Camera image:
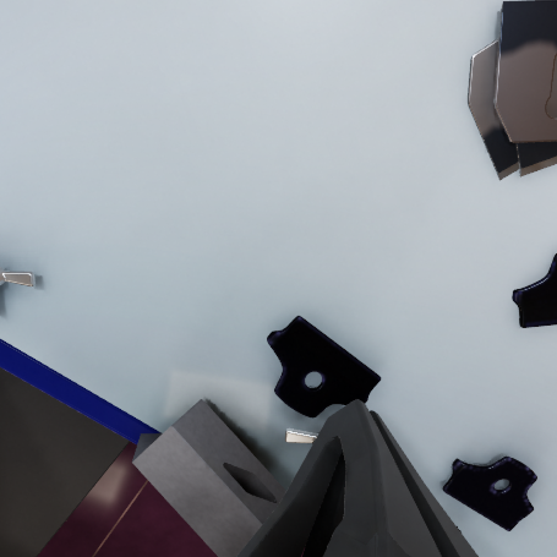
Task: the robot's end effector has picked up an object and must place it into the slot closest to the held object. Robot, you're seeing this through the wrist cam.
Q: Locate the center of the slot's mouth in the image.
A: (250, 483)
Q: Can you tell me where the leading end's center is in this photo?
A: (305, 456)
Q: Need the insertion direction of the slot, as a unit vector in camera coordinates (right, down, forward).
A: [-0.65, 0.60, 0.47]
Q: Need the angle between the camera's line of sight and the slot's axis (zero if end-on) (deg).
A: 46
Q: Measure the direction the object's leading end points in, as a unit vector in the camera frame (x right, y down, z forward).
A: [-0.68, 0.59, 0.42]
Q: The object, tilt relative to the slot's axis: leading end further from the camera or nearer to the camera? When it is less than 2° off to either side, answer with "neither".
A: Nearer
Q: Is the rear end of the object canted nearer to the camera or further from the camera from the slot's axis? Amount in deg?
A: 3° further
